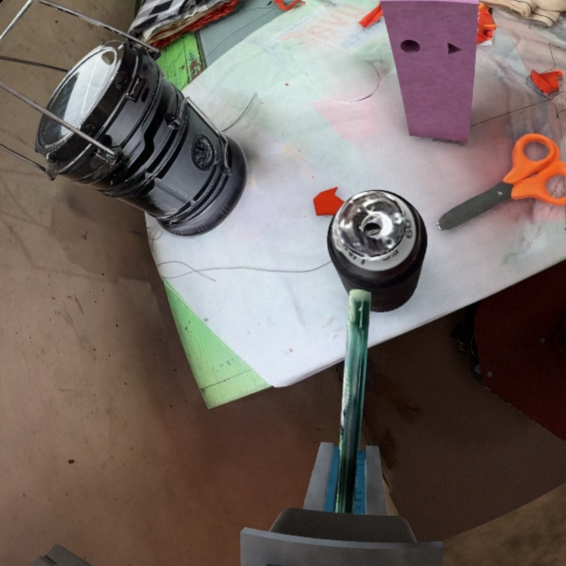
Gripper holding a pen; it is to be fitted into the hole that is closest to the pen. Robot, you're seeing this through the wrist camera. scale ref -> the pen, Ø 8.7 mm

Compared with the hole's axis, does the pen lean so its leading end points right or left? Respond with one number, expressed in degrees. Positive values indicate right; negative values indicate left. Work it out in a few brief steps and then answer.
Leading end at [360, 289]
50 mm back along its center line: [352, 409]
If it were straight, that would be at [337, 409]
The difference has a component of 14.1 px right
At about 2.41 px/mm, that's 14.1 / 2.41 = 5.9 mm
Its rear end leans asin(5.9 / 50) = 7° that way, so its leading end points left
Answer: -7

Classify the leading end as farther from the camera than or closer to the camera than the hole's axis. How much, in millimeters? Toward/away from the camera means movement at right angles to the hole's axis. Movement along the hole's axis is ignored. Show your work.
Leading end at [360, 289], hole at [410, 46]
Gap along the axis ≈ 133.8 mm
Pushed straight in, it lands at [406, 48]
Its miss has a component of 2.7 px farther from the camera
Scale that way ≈ 1.25 px/mm
Offset = 2.7 / 1.25 = 2.2 mm
Answer: 2.2 mm farther

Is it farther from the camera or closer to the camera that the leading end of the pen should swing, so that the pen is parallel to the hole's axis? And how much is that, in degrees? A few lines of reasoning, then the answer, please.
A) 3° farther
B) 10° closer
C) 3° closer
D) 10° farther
Leading end at [360, 289]
50 mm back along its center line: [352, 409]
If it were straight, that would be at [337, 409]
The difference has a component of 2.0 px farther from the camera
At about 0.69 px/mm, that's 2.0 / 0.69 = 2.9 mm
Its rear end leans asin(2.9 / 50) = 3° that way, so its leading end points closer to the camera
Answer: A
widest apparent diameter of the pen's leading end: 22 px
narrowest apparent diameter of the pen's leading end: 1 px
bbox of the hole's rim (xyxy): [400, 39, 420, 53]
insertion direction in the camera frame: [0.19, -0.98, 0.04]
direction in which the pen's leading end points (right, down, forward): [0.07, -1.00, -0.02]
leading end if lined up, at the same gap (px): [365, 290]
